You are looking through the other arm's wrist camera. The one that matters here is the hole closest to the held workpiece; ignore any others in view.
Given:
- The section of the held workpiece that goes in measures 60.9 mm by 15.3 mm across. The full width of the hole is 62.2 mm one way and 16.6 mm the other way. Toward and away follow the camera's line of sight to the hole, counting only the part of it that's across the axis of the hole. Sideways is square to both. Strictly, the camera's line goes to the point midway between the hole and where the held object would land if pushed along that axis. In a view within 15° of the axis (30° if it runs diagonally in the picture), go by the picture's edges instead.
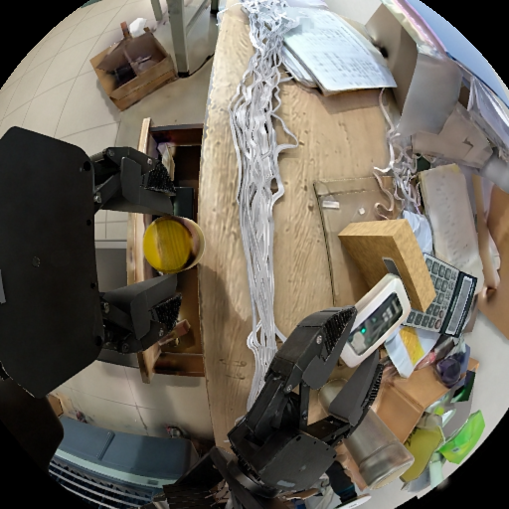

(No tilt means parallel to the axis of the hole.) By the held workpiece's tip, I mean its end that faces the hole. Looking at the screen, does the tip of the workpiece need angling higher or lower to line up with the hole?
Higher
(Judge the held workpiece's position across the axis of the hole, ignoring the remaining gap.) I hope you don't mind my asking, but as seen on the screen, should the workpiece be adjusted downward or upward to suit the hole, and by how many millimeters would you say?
Upward, 11 mm
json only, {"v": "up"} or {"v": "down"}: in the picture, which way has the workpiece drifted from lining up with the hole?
{"v": "down"}
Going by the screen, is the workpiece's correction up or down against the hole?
The correction is up on the screen.
